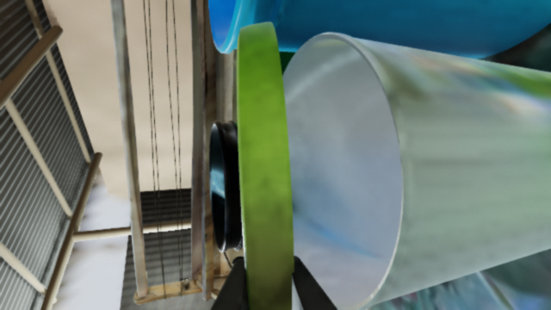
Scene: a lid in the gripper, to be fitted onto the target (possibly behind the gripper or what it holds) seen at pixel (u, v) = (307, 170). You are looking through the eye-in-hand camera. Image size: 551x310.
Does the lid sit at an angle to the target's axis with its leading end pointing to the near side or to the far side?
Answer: Near side
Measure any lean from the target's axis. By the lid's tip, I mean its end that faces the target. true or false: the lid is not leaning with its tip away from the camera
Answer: true
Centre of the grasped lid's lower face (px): (274, 174)
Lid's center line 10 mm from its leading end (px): (254, 176)
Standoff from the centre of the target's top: 19 mm
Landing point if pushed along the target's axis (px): (309, 172)
